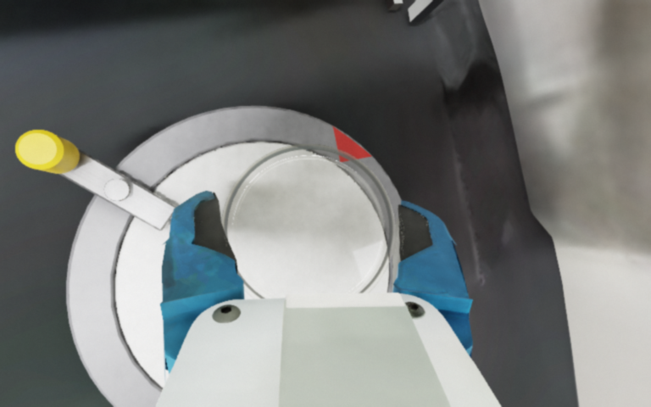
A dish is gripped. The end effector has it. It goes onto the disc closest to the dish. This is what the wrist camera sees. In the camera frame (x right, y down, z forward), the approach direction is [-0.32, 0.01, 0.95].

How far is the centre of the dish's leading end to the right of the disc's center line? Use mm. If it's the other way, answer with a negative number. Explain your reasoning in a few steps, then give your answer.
Leading end at (309, 228), disc at (269, 276)
Gap along the axis ≈ 24.2 mm
Pushed straight on, it lands at (298, 226)
Its miss has a component of 28.9 px right
Scale that way ≈ 1.55 px/mm
Offset = 28.9 / 1.55 = 18.6 mm
So: +18.6
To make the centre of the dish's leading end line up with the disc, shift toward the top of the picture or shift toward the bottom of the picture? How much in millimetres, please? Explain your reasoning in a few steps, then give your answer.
Leading end at (309, 228), disc at (269, 276)
Gap along the axis ≈ 24.2 mm
Pushed straight on, it lands at (298, 226)
Its miss has a component of 49.2 px toward the top of the picture
Scale that way ≈ 1.57 px/mm
Offset = 49.2 / 1.57 = 31.3 mm
So: down, 31.3 mm
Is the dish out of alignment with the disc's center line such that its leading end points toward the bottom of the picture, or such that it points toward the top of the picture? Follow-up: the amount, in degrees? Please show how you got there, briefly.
Leading end at (309, 228)
10 mm back along its center line: (309, 226)
If it were straight, that would be at (314, 229)
The difference has a component of 3.0 px toward the top of the picture
At about 1.82 px/mm, that's 3.0 / 1.82 = 1.6 mm
Its rear end leans asin(1.6 / 10) = 9° that way, so its leading end points toward the bottom of the picture
So: down, 9°
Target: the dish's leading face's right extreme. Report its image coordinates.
(385, 224)
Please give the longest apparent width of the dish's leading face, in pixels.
155 px
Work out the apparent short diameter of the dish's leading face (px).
153 px
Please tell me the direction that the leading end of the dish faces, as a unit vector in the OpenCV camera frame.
[-0.06, 0.18, 0.98]
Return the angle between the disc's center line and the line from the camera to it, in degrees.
15°
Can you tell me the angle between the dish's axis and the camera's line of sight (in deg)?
6°
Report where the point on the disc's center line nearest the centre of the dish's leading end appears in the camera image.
(277, 285)
